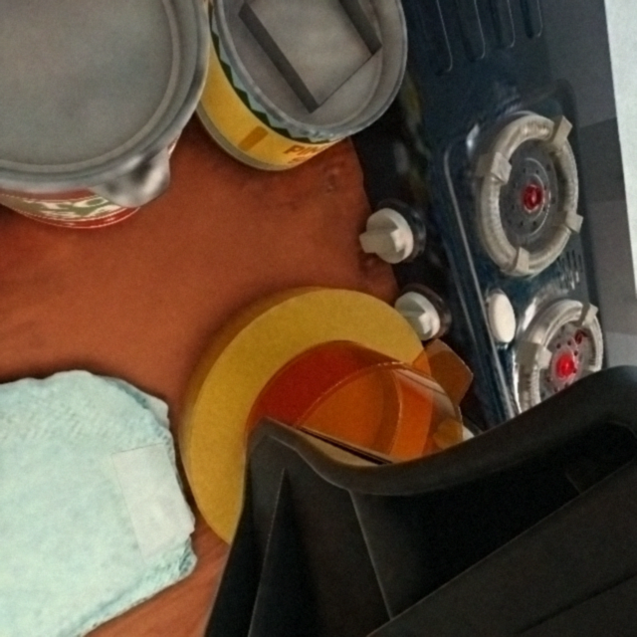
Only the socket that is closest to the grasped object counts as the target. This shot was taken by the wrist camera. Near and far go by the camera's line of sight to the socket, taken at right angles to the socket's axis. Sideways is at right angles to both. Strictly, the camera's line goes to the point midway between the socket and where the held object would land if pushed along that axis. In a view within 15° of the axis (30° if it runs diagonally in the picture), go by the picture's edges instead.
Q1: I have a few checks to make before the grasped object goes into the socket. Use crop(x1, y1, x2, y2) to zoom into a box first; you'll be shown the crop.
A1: crop(170, 280, 480, 590)
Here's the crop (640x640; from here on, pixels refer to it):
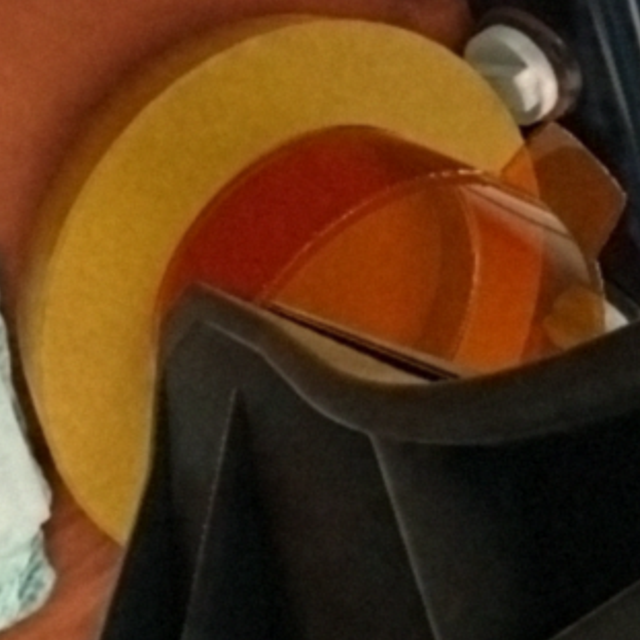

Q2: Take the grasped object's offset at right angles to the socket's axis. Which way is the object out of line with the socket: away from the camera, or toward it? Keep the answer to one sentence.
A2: It is out of line toward the camera.

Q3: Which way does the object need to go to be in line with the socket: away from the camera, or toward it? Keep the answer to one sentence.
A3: It needs to go away from the camera.

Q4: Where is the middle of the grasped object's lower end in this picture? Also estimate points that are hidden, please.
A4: [331, 305]

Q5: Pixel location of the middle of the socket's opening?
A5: [334, 305]

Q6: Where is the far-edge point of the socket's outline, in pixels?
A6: [438, 385]

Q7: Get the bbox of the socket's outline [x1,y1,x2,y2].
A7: [156, 124, 476, 481]

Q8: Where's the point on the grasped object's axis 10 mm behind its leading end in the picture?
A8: [353, 327]

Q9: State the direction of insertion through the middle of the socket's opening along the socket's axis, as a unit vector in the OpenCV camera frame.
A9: [-0.47, -0.13, 0.87]

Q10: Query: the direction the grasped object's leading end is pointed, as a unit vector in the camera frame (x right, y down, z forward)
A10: [-0.45, -0.21, 0.87]

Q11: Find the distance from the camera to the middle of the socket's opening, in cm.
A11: 19.0 cm

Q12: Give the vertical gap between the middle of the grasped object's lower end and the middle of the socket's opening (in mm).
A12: 9.1 mm

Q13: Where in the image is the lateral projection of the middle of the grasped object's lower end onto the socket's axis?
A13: [354, 320]

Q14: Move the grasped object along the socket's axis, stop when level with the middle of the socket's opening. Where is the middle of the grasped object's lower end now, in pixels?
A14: [311, 290]
